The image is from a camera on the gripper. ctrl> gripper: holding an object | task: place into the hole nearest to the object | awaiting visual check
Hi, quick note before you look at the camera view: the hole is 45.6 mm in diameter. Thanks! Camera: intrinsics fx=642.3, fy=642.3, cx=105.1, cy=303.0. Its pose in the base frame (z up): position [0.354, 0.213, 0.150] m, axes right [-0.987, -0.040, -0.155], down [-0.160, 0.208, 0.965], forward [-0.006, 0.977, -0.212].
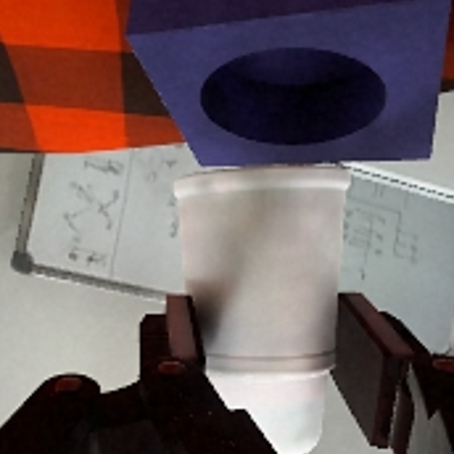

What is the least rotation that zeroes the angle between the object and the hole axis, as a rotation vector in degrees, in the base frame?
[17, 11, 0]

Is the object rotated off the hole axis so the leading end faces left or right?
left

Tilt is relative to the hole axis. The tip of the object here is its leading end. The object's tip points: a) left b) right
a

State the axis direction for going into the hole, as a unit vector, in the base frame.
[0.00, 0.00, -1.00]

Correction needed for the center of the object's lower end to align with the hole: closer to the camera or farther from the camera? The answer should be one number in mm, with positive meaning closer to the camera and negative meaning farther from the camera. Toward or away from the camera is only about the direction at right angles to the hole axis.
+2.5

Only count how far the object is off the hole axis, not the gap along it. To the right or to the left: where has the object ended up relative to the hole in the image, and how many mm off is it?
To the left, 5.5 mm

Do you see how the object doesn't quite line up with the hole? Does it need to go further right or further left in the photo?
It needs to go further right.

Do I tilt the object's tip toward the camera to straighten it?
No.

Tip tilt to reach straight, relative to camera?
19° away from the camera.

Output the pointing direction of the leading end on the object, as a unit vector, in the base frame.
[0.19, -0.29, -0.94]

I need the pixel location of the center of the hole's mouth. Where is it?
(289, 102)

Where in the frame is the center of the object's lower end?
(258, 175)

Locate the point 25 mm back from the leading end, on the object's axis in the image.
(260, 274)

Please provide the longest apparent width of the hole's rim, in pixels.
187

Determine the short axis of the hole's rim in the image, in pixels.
97

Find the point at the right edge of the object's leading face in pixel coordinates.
(349, 170)

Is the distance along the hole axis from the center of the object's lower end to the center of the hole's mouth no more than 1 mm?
no

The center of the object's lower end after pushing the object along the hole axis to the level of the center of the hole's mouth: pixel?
(266, 106)
